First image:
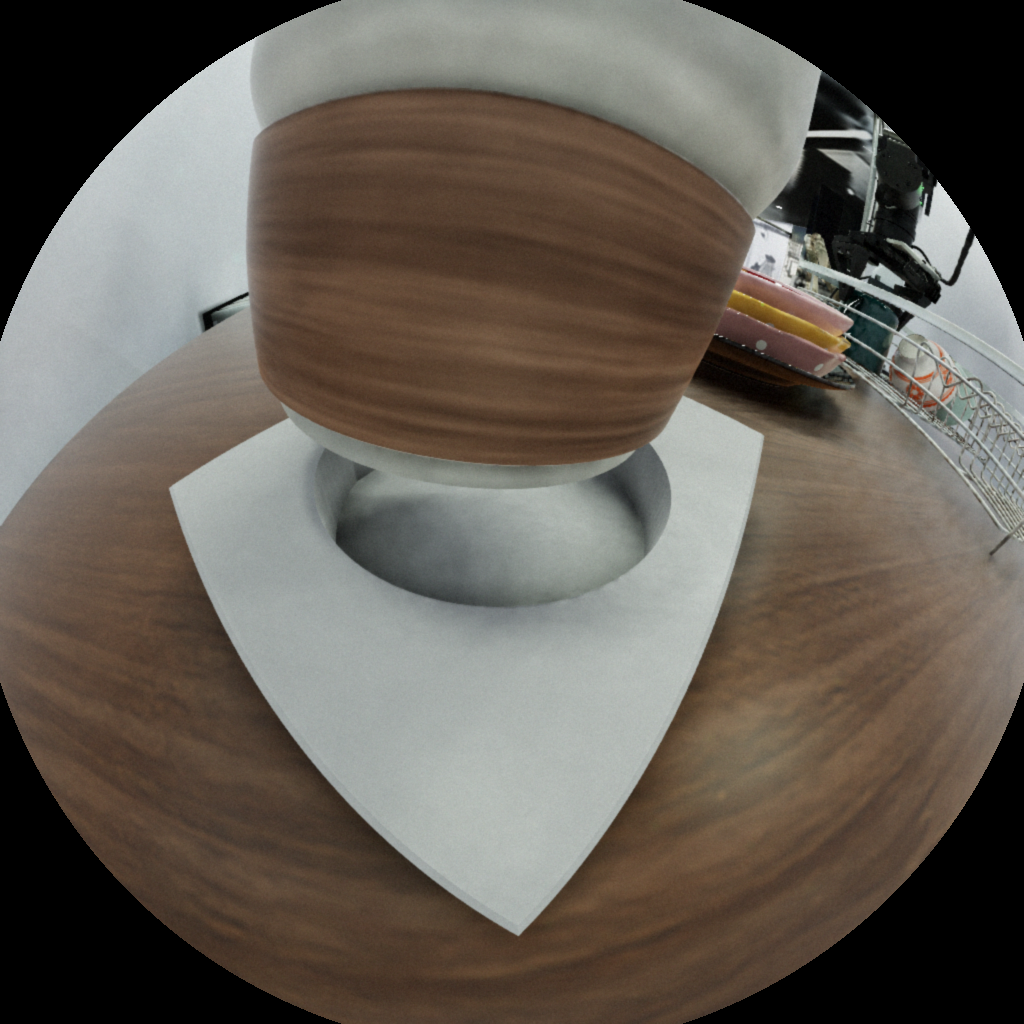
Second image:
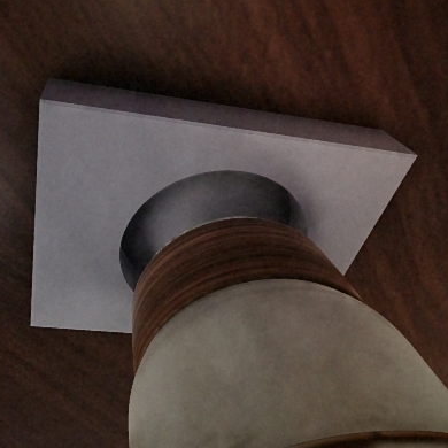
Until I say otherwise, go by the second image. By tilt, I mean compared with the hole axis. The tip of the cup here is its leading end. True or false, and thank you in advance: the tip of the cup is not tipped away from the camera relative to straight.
False
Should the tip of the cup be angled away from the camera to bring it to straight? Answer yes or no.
no
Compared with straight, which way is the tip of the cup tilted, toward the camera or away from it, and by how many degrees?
Away from the camera, 8°
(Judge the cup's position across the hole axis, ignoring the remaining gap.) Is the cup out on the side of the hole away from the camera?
Yes
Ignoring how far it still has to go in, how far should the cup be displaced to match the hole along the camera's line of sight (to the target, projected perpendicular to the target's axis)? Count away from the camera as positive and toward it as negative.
-5.7 mm
